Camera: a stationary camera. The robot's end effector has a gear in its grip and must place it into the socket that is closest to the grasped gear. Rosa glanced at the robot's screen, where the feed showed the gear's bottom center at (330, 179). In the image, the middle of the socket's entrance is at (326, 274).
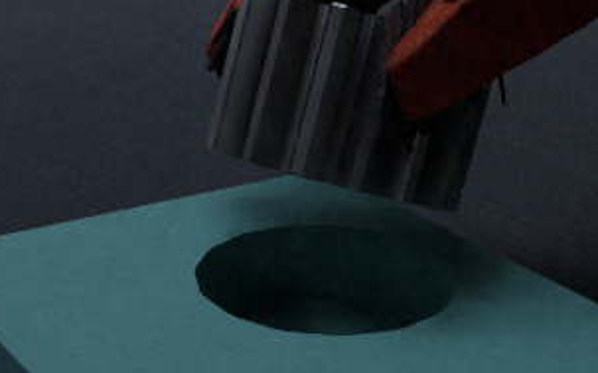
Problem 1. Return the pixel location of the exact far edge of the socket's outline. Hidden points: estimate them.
(328, 224)

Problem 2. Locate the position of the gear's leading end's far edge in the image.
(323, 173)

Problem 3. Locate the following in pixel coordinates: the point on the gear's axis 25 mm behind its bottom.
(369, 29)

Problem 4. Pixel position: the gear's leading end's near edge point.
(339, 188)

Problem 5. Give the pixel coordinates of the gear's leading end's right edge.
(456, 212)

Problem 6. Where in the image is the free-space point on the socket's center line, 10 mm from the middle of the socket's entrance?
(328, 218)

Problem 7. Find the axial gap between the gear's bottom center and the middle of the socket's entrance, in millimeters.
14.2 mm

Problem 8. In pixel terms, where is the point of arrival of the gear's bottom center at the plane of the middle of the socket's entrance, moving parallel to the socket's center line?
(326, 259)

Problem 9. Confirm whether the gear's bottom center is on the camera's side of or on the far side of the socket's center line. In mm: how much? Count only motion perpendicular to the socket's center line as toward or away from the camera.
Far side, 6.2 mm

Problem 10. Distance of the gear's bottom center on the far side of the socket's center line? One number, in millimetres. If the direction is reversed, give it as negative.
6.2

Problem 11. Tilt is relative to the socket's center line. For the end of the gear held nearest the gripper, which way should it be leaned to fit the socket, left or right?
left

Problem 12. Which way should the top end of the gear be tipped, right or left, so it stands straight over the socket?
It should be tipped left.

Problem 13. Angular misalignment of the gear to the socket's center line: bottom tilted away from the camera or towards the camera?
Towards

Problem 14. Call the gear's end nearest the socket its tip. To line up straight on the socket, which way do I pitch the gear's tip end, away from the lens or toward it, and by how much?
Away from the lens, 18°
